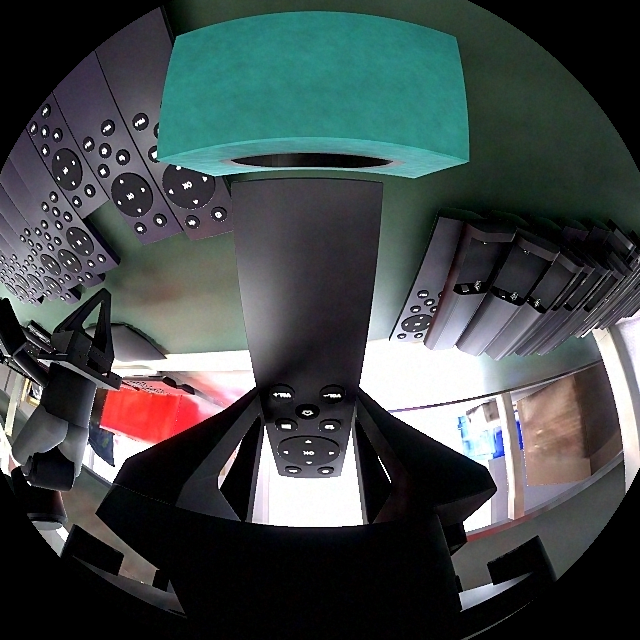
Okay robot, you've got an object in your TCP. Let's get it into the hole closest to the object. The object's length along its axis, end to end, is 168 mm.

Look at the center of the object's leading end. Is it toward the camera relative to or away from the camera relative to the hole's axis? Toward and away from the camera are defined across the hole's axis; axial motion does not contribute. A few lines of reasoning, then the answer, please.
Leading end at (307, 178), hole at (311, 160)
Gap along the axis ≈ 6.3 mm
Pushed straight in, it lands at (307, 158)
Its miss has a component of 1.9 px toward the camera
Scale that way ≈ 0.71 px/mm
Offset = 1.9 / 0.71 = 2.7 mm
=> Toward

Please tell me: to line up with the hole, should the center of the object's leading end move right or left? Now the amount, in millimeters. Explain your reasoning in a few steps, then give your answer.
Leading end at (307, 178), hole at (311, 160)
Gap along the axis ≈ 6.3 mm
Pushed straight in, it lands at (307, 158)
Its miss has a component of 3.9 px left
Scale that way ≈ 3.34 px/mm
Offset = 3.9 / 3.34 = 1.2 mm
=> Right, 1.2 mm

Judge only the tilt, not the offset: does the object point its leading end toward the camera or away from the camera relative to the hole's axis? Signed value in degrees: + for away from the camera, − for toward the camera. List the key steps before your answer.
If it were straight, the object would be seen about 81° from end-on
It's seen about 87° from end-on
Its back end leans 87 - 81 = 6° away from the camera, so its leading end points toward the camera
=> -6

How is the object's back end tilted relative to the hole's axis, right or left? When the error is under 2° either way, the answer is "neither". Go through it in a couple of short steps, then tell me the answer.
Leading end at (307, 178)
50 mm back along its center line: (307, 324)
If it were straight, that would be at (306, 331)
The difference has a component of 0.8 px right
At about 2.82 px/mm, that's 0.8 / 2.82 = 0.3 mm
Its back end leans asin(0.3 / 50) = 0° that way
=> neither

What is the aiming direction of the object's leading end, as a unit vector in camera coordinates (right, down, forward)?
[0.02, -0.87, -0.50]

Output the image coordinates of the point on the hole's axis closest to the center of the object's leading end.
(311, 179)
